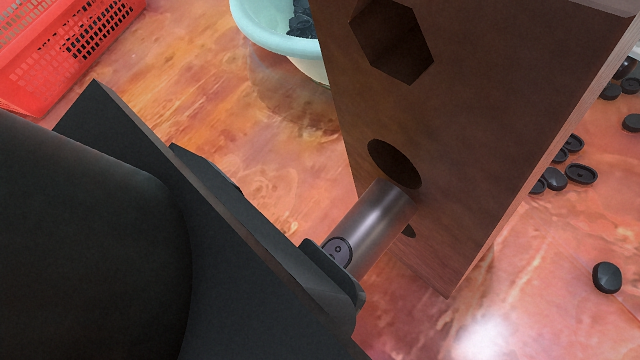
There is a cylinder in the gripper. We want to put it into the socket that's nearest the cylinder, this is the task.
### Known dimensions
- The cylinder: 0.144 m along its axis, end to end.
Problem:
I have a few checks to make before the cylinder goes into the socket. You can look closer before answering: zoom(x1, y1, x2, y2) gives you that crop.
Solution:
zoom(290, 70, 500, 280)
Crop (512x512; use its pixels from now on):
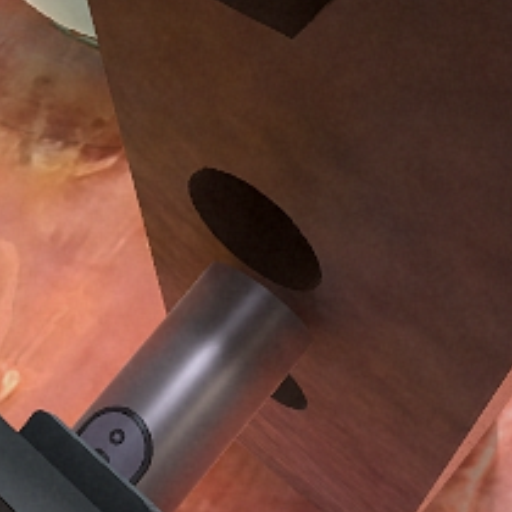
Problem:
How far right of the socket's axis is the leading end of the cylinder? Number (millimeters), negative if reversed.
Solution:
9
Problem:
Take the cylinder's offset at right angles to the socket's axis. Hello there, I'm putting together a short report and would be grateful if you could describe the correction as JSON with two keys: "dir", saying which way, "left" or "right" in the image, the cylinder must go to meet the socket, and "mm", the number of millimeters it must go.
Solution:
{"dir": "left", "mm": 9}
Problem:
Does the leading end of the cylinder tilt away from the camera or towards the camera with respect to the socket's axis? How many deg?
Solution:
towards, 6°
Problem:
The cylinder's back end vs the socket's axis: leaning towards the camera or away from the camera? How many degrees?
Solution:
away, 6°
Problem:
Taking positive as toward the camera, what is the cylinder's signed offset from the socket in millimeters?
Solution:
-13 mm
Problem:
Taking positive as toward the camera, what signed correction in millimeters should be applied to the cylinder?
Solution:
+13 mm
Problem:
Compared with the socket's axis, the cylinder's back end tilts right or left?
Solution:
right
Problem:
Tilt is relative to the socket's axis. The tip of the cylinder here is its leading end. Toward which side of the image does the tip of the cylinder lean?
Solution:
Left
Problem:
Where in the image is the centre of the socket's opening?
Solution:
(251,231)
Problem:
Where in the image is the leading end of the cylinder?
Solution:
(260,303)
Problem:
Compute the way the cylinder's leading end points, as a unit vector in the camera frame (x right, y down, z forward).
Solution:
[0.65, -0.75, 0.12]
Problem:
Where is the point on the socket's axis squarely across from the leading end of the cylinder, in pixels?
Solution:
(235,248)
